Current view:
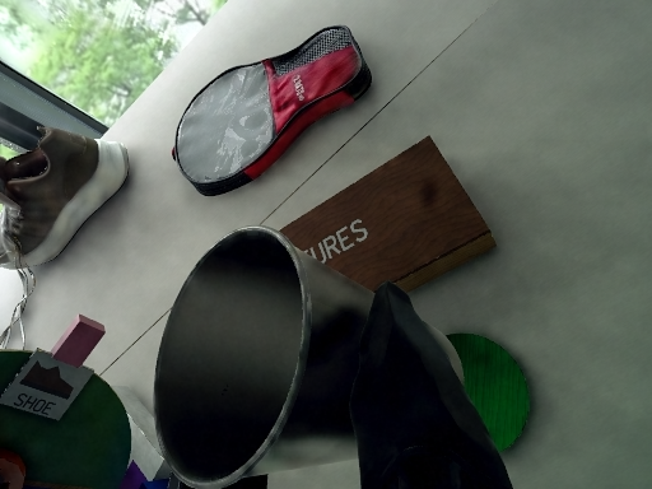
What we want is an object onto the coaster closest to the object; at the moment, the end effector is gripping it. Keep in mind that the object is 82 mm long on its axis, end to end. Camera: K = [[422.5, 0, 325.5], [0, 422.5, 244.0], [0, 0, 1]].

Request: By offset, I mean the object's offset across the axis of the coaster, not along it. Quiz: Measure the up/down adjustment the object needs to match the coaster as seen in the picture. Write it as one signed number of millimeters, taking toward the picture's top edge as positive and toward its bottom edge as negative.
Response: +4 mm

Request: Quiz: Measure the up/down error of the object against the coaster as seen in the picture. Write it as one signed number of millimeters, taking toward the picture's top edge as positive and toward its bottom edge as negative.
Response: -4 mm

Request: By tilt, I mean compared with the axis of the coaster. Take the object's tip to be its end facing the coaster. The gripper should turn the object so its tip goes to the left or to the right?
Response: So the tip goes to the left.

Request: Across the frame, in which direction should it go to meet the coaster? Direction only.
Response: left

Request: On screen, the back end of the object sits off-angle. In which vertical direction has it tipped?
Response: Up

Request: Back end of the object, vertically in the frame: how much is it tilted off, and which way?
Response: 3°, up

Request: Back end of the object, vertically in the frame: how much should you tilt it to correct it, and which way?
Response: 3°, down
